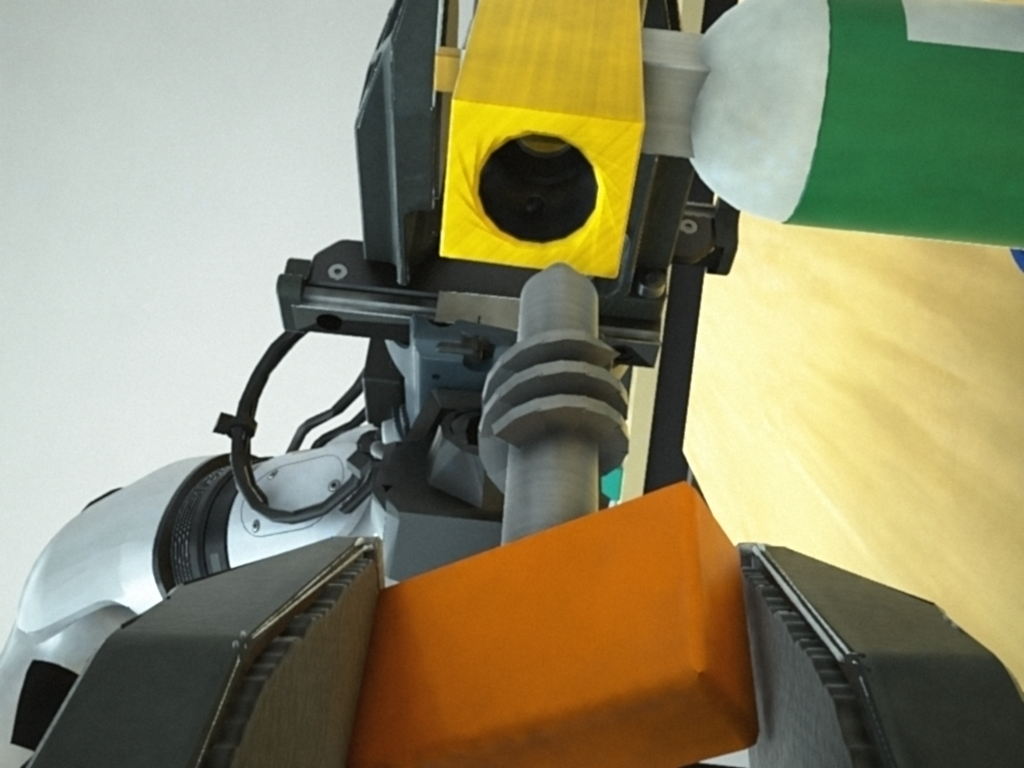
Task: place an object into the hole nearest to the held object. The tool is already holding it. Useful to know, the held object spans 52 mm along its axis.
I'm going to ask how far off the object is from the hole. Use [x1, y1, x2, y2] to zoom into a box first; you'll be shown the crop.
[340, 0, 850, 510]
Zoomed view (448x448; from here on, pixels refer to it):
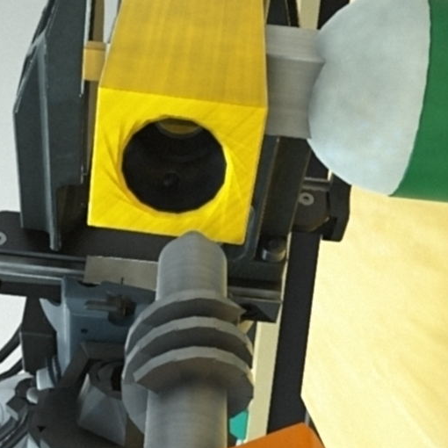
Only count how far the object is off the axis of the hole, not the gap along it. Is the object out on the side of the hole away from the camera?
No
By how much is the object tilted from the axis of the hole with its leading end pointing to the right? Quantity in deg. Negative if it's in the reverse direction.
0
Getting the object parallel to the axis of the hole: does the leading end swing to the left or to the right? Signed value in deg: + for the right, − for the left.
0
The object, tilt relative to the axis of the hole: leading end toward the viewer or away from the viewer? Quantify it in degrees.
4 degrees toward
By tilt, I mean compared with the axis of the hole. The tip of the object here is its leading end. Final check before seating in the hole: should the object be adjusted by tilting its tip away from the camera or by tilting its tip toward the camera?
It should be adjusted by tilting its tip 4° away from the camera.
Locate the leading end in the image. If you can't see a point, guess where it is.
(193, 238)
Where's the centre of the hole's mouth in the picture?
(173, 168)
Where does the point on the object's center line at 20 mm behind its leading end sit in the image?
(188, 365)
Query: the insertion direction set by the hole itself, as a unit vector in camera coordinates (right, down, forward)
[0.06, -0.60, 0.80]
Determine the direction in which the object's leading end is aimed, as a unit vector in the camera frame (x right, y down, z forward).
[0.05, -0.66, 0.75]
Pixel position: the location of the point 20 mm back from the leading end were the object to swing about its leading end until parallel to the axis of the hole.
(187, 352)
